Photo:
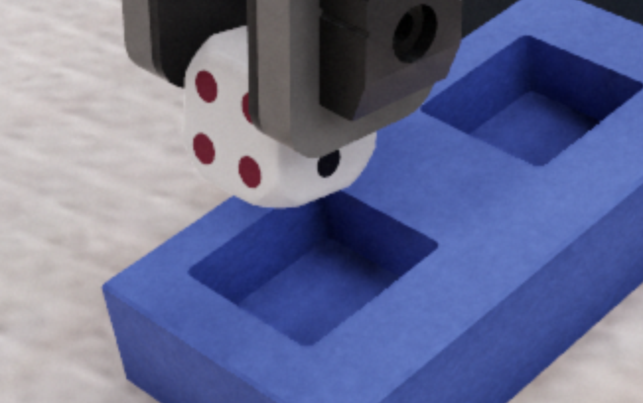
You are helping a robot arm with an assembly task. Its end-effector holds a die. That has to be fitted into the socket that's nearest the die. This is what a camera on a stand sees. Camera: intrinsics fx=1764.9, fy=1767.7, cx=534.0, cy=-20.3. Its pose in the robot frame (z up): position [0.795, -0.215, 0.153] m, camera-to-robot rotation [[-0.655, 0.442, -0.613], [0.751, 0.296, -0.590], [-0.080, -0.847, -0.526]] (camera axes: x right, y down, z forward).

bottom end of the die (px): (277, 174)
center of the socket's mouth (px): (313, 258)
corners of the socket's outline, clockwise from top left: (183, 272), (318, 177), (443, 244), (307, 349)
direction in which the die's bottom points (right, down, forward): [-0.10, 0.94, 0.33]
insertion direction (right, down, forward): [0.08, 0.85, 0.53]
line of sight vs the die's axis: 64°
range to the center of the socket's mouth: 21.3 cm

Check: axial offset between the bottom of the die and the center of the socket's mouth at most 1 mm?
no
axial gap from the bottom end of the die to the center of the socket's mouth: 11.2 mm
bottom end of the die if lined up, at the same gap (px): (299, 183)
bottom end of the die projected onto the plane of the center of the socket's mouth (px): (292, 248)

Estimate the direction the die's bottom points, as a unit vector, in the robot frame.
[0.28, 0.01, -0.96]

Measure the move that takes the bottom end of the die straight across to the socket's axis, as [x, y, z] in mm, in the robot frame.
[-0.3, 3.4, 0.0]

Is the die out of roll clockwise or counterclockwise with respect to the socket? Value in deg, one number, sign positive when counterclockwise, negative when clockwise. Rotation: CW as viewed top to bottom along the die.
2

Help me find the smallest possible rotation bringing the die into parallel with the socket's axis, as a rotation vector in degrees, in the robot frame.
[0, 16, 0]

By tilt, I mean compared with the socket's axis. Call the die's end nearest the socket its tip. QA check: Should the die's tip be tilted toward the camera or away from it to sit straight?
The tip should be tilted 10° away from the camera.

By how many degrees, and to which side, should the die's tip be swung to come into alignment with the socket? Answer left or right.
13 degrees, right

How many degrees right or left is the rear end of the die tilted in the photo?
13° right.

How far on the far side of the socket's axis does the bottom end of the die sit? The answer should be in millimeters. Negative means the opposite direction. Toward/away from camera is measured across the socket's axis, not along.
2.6

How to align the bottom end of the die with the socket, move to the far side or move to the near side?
near side

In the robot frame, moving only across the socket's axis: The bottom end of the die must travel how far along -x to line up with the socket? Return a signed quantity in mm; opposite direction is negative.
0.3

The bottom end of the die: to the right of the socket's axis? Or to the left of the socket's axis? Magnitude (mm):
2.2 mm left
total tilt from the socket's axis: 16°
